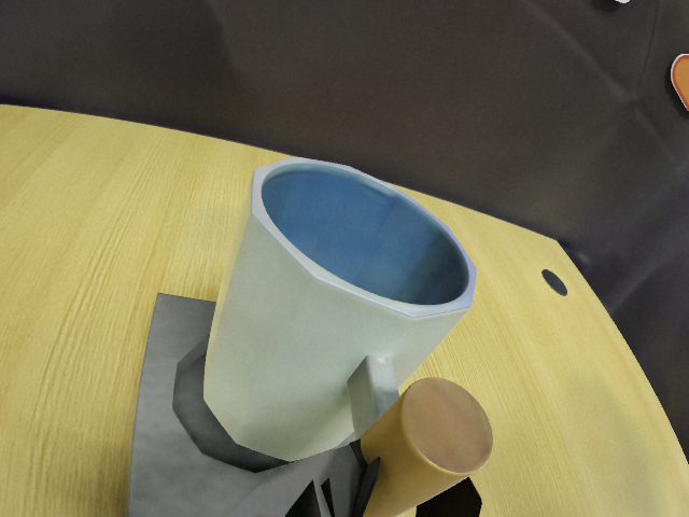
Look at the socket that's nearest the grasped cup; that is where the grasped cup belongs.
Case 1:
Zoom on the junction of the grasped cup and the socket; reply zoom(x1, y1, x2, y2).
zoom(130, 137, 510, 517)
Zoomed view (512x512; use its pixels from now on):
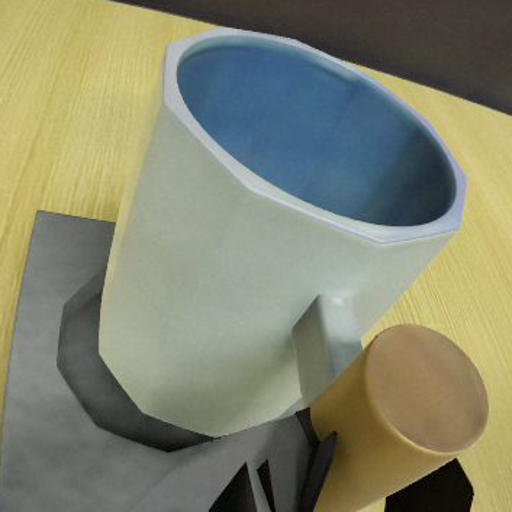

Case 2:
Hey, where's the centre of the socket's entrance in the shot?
(163, 347)

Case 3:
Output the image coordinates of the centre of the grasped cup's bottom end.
(203, 336)

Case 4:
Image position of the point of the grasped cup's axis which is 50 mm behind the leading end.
(249, 253)

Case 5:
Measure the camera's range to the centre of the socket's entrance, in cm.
19.7 cm

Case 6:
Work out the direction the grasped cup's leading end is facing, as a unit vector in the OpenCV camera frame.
[-0.40, 0.75, 0.53]

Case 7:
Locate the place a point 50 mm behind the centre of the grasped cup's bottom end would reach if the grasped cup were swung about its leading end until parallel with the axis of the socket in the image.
(244, 262)

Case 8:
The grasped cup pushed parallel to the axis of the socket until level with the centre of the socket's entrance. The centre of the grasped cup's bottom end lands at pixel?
(195, 352)

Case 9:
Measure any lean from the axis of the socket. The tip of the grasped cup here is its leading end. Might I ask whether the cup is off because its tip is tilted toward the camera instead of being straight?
Yes

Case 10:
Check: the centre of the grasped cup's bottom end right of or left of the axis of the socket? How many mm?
right, 12.0 mm

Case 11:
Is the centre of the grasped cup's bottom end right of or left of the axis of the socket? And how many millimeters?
right, 12.0 mm

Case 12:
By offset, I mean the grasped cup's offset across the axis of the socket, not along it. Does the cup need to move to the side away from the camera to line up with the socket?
No

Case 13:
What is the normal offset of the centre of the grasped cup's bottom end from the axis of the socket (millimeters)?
12.7 mm
